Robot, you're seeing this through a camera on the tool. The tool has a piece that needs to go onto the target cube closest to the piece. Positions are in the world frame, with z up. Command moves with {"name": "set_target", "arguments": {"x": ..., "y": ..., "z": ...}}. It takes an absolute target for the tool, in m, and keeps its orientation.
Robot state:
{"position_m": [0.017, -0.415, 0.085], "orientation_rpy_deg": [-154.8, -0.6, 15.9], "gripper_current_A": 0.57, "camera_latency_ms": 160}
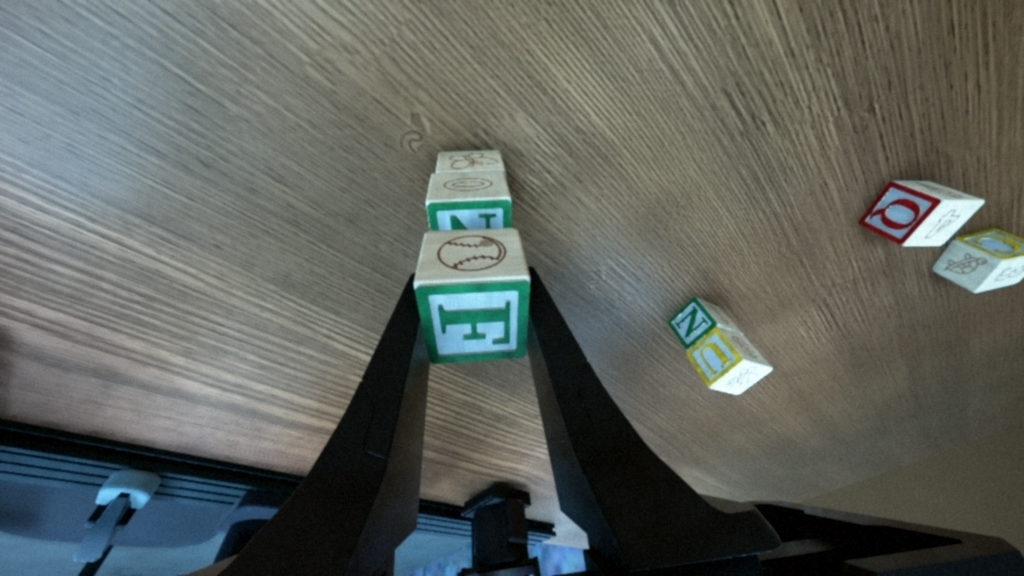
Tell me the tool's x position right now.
0.017
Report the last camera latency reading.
160 ms
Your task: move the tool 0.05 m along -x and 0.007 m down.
{"name": "set_target", "arguments": {"x": -0.033, "y": -0.415, "z": 0.078}}
